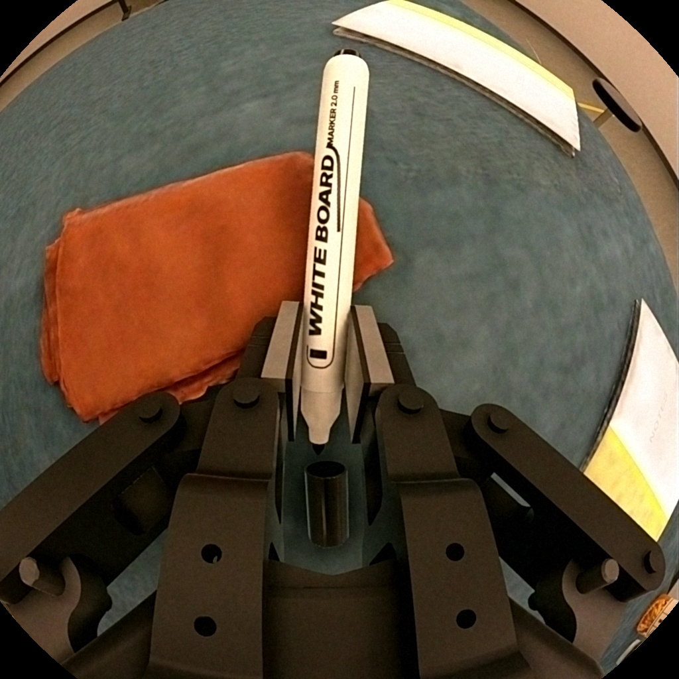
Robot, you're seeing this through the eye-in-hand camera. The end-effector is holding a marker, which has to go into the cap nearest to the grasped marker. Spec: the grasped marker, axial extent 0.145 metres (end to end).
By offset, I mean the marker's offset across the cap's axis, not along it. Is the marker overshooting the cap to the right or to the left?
left

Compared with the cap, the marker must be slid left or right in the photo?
Right

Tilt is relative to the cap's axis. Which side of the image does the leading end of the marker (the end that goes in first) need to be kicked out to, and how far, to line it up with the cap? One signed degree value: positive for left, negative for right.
-4°

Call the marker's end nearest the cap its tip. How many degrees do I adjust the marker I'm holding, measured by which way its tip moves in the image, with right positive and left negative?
4°

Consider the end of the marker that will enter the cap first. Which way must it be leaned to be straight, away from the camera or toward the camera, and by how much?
Toward the camera, 10°

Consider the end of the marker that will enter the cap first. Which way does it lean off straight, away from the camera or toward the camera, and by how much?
Away from the camera, 10°

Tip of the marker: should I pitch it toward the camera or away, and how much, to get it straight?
Toward, 10°

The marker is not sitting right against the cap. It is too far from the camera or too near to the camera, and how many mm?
Too far from the camera, by 2.2 mm.
